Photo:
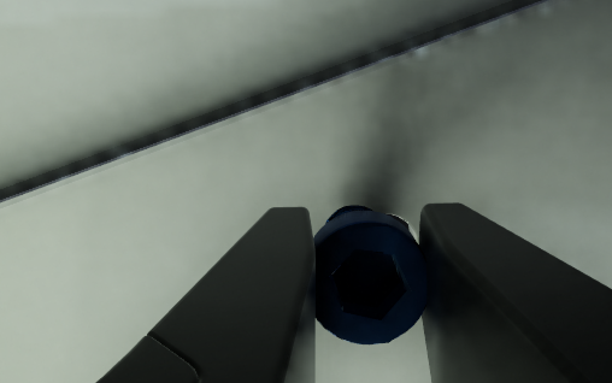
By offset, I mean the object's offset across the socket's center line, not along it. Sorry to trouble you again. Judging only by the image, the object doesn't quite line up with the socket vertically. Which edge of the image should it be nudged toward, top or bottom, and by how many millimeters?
Bottom, 2 mm
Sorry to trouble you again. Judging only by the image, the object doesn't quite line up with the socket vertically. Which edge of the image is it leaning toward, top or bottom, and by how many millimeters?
Top, 2 mm
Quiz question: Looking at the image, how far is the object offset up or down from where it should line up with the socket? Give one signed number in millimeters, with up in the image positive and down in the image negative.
+2 mm
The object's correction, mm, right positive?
4 mm
